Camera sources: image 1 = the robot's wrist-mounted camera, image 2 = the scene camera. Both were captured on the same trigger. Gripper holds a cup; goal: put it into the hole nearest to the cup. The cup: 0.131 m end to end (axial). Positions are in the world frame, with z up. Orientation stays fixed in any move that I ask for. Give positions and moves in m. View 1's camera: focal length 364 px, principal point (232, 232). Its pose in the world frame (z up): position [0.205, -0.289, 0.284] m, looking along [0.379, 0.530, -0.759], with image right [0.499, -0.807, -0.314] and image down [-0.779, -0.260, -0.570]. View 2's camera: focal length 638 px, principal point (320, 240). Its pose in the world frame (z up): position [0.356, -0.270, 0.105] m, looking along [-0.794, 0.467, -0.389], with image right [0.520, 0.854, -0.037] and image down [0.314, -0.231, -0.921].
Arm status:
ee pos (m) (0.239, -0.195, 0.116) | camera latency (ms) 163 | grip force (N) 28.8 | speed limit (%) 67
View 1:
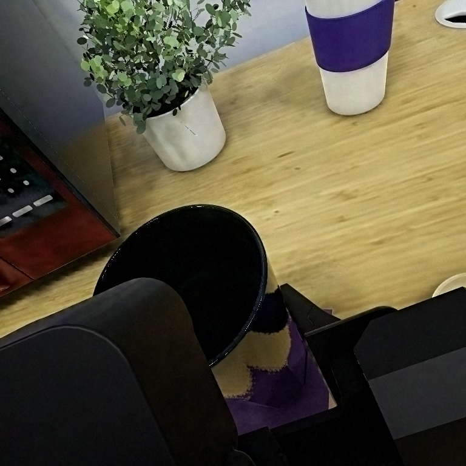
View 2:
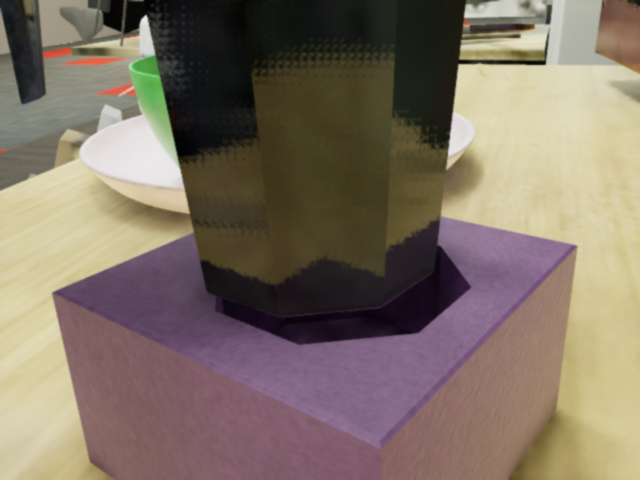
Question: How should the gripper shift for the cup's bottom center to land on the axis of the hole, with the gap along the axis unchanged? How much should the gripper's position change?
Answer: (0.002, 0.004, 0.000)
